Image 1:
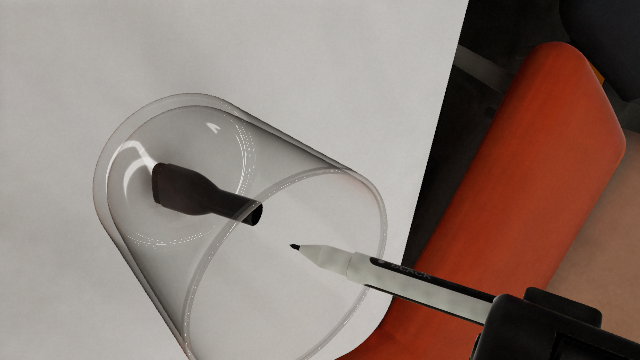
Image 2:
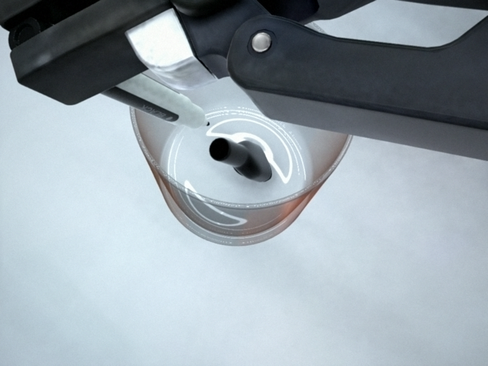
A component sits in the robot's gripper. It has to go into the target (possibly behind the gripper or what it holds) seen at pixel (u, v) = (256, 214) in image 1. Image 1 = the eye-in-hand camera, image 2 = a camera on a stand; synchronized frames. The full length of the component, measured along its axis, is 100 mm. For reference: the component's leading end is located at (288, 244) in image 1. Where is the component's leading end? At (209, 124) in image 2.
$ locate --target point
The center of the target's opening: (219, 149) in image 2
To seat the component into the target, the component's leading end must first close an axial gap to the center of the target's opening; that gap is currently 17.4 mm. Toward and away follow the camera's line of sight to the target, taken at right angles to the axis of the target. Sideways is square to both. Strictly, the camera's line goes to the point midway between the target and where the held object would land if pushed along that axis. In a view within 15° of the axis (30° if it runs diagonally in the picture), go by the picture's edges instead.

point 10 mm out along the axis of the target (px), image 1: (279, 221)
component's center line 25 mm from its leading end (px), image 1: (350, 264)
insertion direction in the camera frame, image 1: [-0.92, -0.25, 0.29]
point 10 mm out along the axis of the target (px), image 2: (208, 145)
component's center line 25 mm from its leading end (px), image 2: (180, 111)
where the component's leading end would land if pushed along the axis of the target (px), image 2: (228, 133)
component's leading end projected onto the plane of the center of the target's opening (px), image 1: (248, 231)
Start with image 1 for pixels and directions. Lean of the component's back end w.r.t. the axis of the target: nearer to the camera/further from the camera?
nearer
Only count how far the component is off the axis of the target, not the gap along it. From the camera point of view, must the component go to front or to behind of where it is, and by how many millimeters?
To behind, 3 mm
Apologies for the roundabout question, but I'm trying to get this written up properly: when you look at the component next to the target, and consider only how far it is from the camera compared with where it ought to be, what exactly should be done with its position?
Move it farther from the camera
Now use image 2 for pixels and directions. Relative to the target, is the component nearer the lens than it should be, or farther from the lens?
Nearer
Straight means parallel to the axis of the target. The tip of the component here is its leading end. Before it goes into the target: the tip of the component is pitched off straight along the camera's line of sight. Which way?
Away from the lens
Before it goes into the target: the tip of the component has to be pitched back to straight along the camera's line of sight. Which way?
Toward the lens
